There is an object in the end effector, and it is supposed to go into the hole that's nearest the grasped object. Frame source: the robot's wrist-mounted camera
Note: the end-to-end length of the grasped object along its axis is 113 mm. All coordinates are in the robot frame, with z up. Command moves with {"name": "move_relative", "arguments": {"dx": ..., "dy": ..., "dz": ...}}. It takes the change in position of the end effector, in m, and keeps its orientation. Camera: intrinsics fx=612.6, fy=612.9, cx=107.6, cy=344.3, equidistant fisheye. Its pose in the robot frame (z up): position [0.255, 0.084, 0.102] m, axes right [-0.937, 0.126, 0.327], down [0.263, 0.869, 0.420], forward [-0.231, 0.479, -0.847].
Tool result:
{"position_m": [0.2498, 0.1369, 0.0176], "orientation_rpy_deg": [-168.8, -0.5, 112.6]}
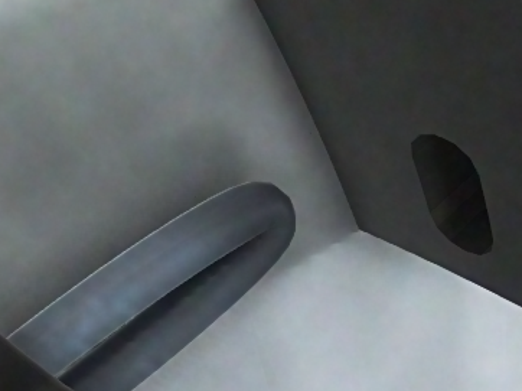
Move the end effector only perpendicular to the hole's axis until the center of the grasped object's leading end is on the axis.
{"name": "move_relative", "arguments": {"dx": -0.0039, "dy": 0.0080, "dz": 0.0171}}

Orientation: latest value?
[-168.8, -0.5, 112.6]
